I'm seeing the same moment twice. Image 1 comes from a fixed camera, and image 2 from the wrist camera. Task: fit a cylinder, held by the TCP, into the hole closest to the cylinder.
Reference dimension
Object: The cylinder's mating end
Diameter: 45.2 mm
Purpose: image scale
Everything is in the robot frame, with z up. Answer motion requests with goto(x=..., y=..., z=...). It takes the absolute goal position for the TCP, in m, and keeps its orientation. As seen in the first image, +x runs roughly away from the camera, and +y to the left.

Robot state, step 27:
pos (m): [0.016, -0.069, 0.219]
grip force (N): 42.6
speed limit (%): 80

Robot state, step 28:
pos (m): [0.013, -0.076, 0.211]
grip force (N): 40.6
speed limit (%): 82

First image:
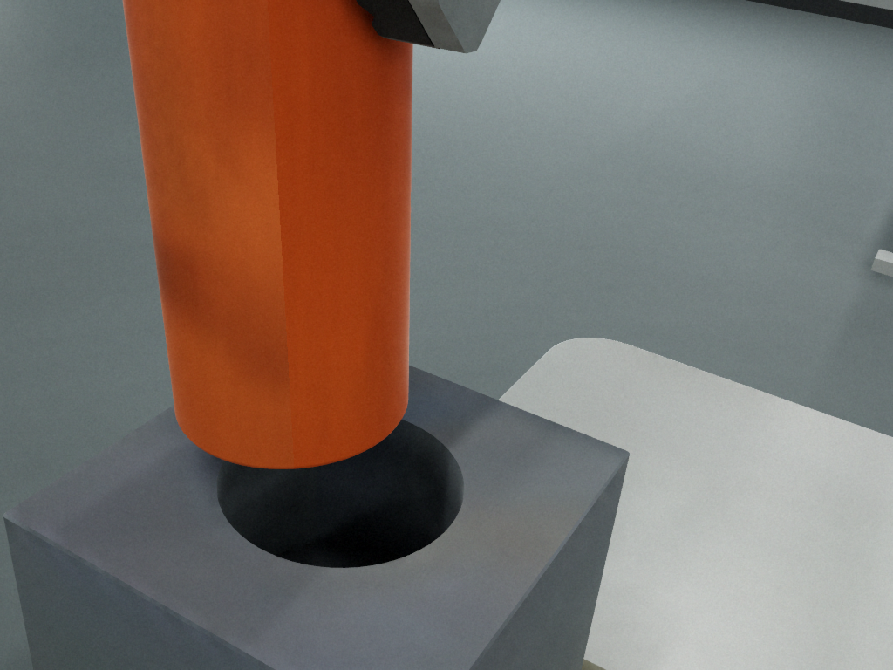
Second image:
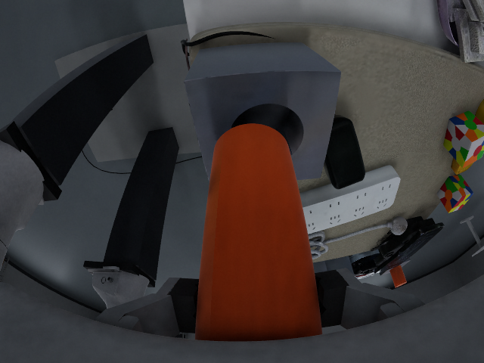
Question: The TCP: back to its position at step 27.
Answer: goto(x=0.016, y=-0.069, z=0.219)

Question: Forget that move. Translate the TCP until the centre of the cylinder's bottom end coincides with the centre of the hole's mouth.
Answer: goto(x=0.008, y=-0.087, z=0.196)
